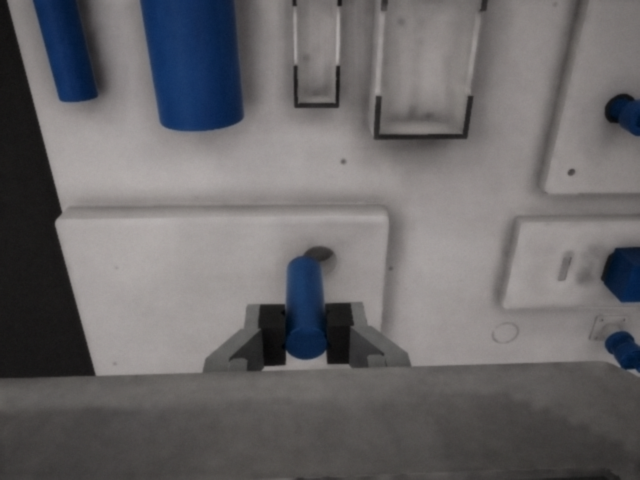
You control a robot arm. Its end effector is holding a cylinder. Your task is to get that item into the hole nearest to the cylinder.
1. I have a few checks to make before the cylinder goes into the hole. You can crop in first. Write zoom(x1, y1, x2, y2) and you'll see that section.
zoom(240, 220, 390, 370)
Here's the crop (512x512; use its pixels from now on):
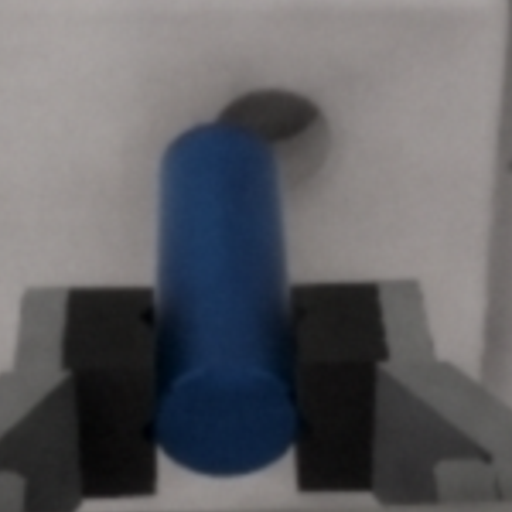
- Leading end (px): (219, 171)
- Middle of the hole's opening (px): (270, 142)
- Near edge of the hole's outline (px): (268, 89)
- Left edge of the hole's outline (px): (209, 145)
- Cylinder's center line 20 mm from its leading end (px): (222, 262)
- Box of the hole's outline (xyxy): [210, 90, 330, 193]
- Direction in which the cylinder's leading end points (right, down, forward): [-0.05, -0.50, 0.86]
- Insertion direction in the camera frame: [-0.04, -0.49, 0.87]
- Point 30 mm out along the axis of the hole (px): (279, 268)
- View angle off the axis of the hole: 32 degrees
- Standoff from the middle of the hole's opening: 12.8 mm
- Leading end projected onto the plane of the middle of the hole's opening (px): (218, 121)
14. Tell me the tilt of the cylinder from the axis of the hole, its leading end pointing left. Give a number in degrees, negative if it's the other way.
0
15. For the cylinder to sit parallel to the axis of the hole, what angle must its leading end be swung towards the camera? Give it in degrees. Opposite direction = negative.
-1
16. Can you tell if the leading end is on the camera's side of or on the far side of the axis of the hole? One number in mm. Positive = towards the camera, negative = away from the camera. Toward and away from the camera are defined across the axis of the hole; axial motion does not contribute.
+3.8
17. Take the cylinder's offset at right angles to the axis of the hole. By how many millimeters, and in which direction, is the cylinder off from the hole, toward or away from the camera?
3.8 mm toward the camera
